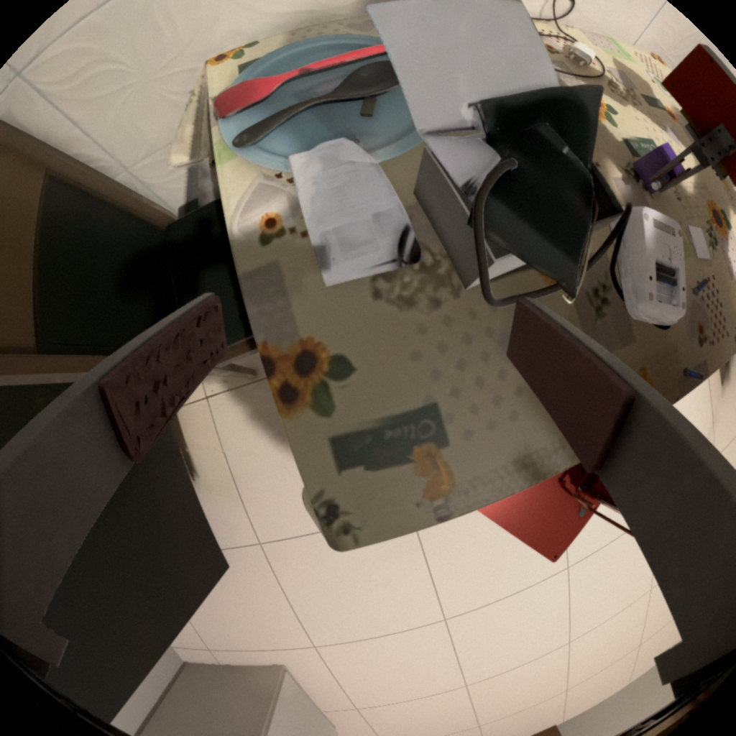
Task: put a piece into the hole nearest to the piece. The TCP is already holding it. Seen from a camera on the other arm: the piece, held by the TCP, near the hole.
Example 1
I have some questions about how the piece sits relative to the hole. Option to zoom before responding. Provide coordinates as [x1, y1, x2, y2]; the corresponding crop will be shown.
[620, 130, 720, 230]
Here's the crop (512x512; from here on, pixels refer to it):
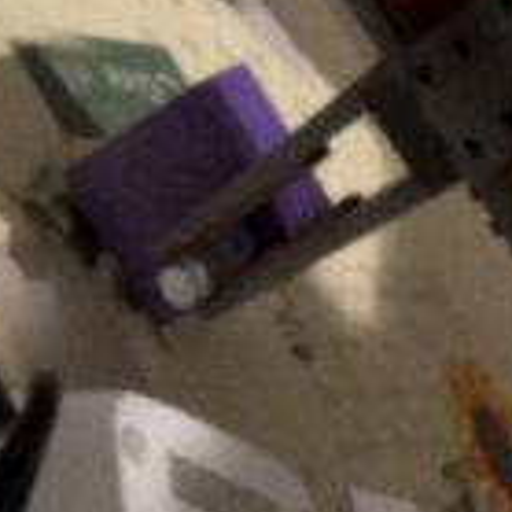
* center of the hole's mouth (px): (248, 226)
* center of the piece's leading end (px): (238, 240)
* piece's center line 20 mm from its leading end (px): (211, 261)
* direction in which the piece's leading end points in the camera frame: [0.82, -0.57, -0.02]
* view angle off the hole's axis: 26.7°
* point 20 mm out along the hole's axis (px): (222, 243)
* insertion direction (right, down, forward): [0.84, -0.55, 0.01]
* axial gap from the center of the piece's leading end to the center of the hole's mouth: 2.4 mm
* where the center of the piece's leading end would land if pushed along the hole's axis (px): (241, 238)
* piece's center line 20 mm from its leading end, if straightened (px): (212, 258)
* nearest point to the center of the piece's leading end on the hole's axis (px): (245, 228)
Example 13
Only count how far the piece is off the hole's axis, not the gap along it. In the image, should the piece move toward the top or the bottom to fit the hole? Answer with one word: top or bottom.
top
